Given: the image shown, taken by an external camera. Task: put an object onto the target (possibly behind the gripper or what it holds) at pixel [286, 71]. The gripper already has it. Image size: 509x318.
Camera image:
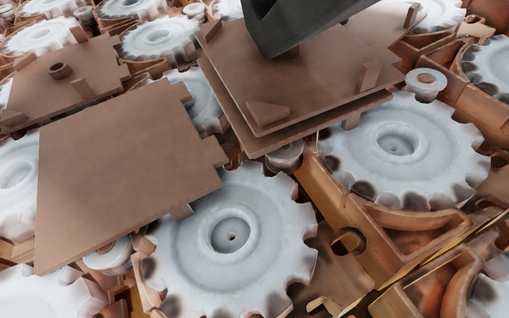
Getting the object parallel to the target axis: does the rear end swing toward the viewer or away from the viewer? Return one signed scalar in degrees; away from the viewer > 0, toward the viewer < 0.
2

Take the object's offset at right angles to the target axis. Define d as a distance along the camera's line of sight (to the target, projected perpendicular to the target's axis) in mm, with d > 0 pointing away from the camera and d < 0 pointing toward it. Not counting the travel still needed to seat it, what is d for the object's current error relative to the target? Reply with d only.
1.7

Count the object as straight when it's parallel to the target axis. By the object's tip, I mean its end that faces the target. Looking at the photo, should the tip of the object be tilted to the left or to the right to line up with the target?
To the right.

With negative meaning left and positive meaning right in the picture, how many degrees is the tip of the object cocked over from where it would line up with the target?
-4°

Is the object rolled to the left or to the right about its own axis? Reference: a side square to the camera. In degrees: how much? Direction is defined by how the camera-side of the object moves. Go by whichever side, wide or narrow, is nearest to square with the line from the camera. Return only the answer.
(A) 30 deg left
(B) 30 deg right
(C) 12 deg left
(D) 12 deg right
B

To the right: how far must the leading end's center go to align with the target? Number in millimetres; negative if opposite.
-2.3

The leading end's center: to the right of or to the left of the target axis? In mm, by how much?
Right, 2.3 mm

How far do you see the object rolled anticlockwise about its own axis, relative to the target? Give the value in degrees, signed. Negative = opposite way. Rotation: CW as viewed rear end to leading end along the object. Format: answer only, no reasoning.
1
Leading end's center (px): (292, 54)
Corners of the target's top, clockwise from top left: (194, 58), (310, 17), (408, 89), (247, 156)
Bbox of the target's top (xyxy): [194, 17, 408, 156]
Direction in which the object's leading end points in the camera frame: [0.07, 0.58, 0.81]
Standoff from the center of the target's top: 5.5 mm
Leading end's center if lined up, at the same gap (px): (285, 58)
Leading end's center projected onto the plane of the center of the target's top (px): (292, 68)
